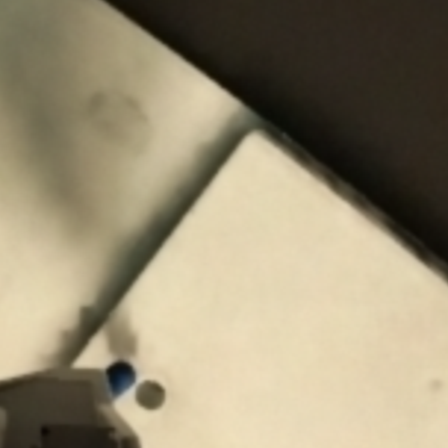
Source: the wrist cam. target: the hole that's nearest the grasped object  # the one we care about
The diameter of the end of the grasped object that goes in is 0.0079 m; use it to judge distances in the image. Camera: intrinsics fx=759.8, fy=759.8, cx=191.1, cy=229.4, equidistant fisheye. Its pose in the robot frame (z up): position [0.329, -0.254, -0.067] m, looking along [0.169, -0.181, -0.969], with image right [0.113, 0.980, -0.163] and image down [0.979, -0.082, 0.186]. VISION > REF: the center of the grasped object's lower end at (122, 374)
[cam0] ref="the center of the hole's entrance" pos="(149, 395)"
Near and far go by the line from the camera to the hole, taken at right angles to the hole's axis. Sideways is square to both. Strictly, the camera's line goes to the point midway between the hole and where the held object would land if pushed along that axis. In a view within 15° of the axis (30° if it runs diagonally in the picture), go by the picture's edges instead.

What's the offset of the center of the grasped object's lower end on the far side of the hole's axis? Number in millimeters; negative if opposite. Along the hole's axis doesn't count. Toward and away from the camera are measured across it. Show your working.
Leading end at (122, 374), hole at (149, 395)
Gap along the axis ≈ 6.7 mm
Pushed straight in, it lands at (128, 365)
Its miss has a component of 14.8 px towards the camera
Scale that way ≈ 3.24 px/mm
Offset = 14.8 / 3.24 = 4.6 mm
Answer: -4.6
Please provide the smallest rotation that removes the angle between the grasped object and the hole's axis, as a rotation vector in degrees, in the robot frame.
[-9, 2, 0]
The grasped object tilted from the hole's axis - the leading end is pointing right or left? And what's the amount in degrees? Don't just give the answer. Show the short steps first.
Leading end at (122, 374)
10 mm back along its center line: (107, 387)
If it were straight, that would be at (113, 388)
The difference has a component of 5.7 px left
At about 3.92 px/mm, that's 5.7 / 3.92 = 1.5 mm
Its tail end leans asin(1.5 / 10) = 9° that way, so its leading end points right
Answer: 9 deg right
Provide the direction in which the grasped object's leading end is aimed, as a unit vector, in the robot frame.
[0.03, 0.16, -0.99]
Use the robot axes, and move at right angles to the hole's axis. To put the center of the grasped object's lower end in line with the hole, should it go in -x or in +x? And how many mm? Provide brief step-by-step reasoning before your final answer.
Move right ≈ 9.3 mm, along [0.60, 0.80, 0.00]
Move away from the camera ≈ 4.6 mm, along [0.80, -0.60, 0.00]
x: 9.3 × 0.6 + 4.6 × 0.8 = 9.3 mm
Answer: 9.3 mm +x
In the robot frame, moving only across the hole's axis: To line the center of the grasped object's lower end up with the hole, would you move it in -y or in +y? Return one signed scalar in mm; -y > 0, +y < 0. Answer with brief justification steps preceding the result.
Move right ≈ 9.3 mm, along [0.60, 0.80, 0.00]
Move away from the camera ≈ 4.6 mm, along [0.80, -0.60, 0.00]
y: 9.3 × 0.8 + 4.6 × -0.6 = 4.7 mm
Answer: -4.7
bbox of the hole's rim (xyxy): [134, 380, 165, 410]
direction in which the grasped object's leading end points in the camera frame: [0.32, -0.17, 0.93]
